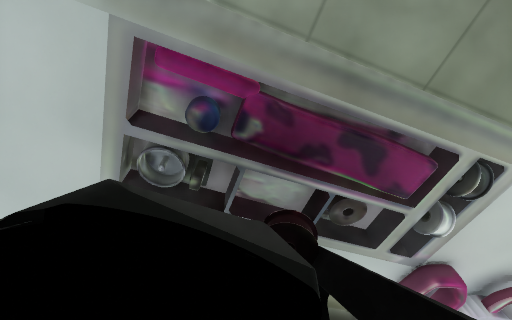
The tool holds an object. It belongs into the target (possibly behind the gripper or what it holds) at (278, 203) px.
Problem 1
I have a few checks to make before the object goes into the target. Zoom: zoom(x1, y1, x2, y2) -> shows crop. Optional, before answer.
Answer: zoom(180, 90, 390, 300)
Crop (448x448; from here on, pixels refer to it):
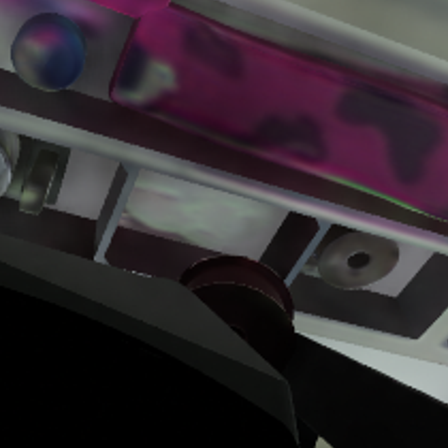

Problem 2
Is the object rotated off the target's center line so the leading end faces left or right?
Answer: right

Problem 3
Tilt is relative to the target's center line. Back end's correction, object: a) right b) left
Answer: a

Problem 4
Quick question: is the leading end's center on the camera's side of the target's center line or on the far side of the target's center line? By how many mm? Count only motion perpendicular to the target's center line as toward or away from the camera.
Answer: camera's side, 13.4 mm

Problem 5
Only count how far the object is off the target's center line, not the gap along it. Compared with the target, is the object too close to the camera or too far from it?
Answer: Too close

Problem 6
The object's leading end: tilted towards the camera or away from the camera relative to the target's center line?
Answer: away

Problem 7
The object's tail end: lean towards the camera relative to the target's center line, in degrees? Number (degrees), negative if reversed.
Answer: +14

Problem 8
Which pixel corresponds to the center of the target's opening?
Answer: x=210, y=242

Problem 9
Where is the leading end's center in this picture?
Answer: x=231, y=307

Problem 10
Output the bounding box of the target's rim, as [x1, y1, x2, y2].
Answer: [100, 167, 325, 304]

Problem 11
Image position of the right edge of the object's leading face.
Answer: x=293, y=304

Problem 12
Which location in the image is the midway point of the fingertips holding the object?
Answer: x=216, y=341

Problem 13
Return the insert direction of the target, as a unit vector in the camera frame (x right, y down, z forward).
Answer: [-0.03, -0.54, 0.84]

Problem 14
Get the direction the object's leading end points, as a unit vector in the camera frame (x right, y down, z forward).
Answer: [0.17, -0.35, 0.92]

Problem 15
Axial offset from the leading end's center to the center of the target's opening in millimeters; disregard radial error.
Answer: 30.7 mm

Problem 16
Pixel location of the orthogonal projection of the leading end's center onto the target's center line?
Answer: x=228, y=357

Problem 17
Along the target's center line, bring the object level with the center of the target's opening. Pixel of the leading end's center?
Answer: x=212, y=196

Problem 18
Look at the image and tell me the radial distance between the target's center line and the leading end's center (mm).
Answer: 13.5 mm
